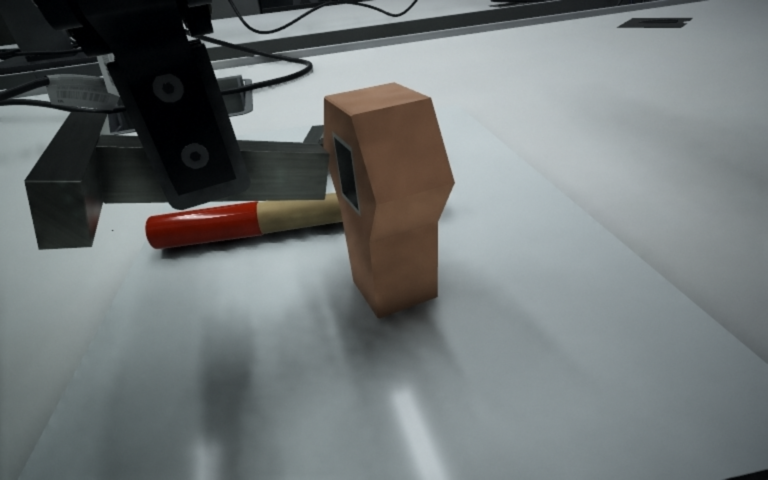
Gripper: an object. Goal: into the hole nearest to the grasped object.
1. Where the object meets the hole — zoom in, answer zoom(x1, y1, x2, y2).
zoom(240, 90, 430, 280)
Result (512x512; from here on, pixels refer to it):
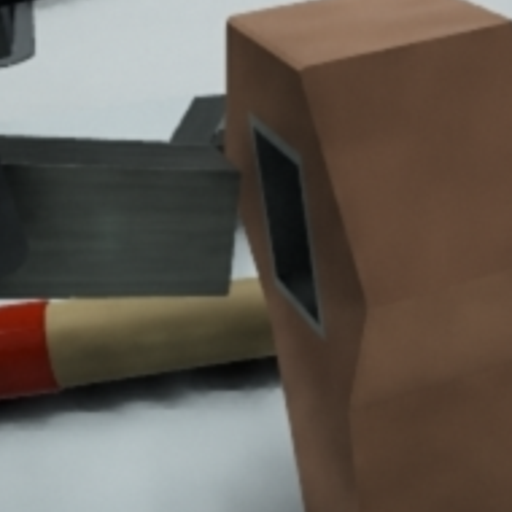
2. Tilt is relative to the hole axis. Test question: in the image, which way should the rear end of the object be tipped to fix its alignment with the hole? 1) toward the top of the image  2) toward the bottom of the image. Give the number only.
2
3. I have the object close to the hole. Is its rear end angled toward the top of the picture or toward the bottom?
Top
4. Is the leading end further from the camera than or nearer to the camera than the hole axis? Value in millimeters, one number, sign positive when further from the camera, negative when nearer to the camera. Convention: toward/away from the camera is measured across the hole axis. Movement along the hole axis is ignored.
8
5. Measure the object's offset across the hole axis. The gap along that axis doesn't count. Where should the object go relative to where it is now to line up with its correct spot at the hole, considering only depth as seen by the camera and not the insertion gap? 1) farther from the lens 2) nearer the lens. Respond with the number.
2
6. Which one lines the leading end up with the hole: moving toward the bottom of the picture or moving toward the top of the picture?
down
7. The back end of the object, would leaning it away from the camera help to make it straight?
Yes
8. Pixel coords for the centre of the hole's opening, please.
(286,225)
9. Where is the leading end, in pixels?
(222,219)
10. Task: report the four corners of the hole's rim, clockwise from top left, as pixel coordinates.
(253,126), (298,165), (320,326), (276,276)
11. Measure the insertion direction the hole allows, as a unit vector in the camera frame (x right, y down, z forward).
[0.91, -0.29, 0.30]
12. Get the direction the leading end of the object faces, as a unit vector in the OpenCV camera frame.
[0.90, -0.06, 0.43]
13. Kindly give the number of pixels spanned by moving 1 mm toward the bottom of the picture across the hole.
9.0
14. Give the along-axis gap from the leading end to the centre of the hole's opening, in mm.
5
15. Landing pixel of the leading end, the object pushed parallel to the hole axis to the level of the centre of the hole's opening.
(263,208)
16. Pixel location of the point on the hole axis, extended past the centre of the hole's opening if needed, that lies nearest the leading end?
(243,236)
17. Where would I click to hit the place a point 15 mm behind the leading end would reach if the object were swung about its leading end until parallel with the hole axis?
(97,250)
